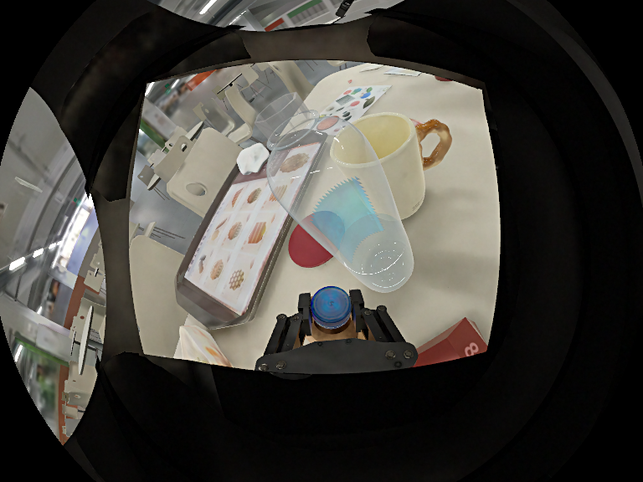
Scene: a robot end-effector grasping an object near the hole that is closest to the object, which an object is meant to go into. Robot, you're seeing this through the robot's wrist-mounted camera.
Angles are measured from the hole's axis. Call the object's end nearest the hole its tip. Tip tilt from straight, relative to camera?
6° away from the camera.
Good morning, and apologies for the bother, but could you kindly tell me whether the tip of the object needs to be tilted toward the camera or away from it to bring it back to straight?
Toward
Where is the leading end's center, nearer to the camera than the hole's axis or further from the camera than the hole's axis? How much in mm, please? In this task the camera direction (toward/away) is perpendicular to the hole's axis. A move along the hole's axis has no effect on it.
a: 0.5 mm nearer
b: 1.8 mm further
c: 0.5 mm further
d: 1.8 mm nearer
b
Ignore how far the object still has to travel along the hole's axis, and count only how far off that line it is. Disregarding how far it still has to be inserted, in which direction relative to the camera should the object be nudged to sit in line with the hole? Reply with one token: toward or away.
toward
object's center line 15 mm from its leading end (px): (331, 304)
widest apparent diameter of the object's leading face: 38 px
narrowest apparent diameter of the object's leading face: 35 px
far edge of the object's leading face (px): (330, 293)
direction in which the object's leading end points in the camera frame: [0.05, 0.62, 0.78]
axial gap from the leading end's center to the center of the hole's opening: 6.9 mm
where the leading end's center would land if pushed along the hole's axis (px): (331, 314)
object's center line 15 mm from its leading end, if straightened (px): (330, 302)
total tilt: 6 degrees
